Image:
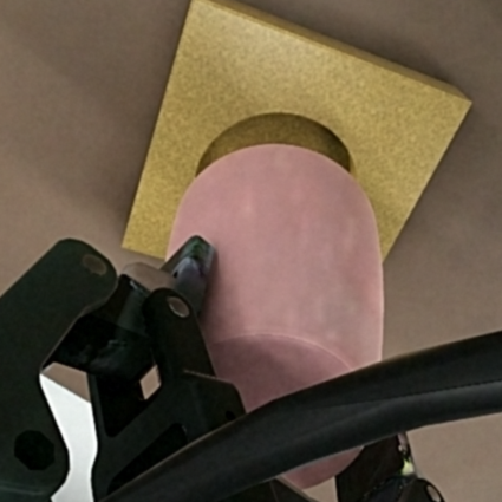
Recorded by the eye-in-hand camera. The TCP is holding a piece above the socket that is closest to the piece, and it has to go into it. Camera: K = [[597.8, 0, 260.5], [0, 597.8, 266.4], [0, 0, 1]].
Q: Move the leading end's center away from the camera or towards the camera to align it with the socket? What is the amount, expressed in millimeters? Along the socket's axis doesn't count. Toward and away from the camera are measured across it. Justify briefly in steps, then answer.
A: Leading end at [274, 242], socket at [275, 193]
Gap along the axis ≈ 67.6 mm
Pushed straight in, it lands at [267, 173]
Its miss has a component of 20.4 px towards the camera
Scale that way ≈ 1.82 px/mm
Offset = 20.4 / 1.82 = 11.2 mm
Answer: away, 11.2 mm
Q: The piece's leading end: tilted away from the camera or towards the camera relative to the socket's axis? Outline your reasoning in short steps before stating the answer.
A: If it were straight, the piece would be seen about 31° from end-on
It's seen about 25° from end-on
Its back end leans 31 - 25 = 6° towards the camera, so its leading end points away from the camera
Answer: away
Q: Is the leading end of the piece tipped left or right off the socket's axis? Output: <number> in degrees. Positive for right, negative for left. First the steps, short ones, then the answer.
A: Leading end at [274, 242]
50 mm back along its center line: [271, 307]
If it were straight, that would be at [283, 318]
The difference has a component of 10.1 px left
At about 3.03 px/mm, that's 10.1 / 3.03 = 3.3 mm
Its back end leans asin(3.3 / 50) = 4° that way, so its leading end points right
Answer: 4
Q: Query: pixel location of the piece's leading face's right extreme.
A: [376, 232]
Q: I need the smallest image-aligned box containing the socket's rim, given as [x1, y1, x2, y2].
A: [193, 112, 357, 262]
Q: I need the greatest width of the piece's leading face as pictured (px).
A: 203 px
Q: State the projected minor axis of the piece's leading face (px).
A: 183 px
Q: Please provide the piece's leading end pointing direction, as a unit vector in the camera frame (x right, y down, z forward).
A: [0.04, -0.46, 0.89]
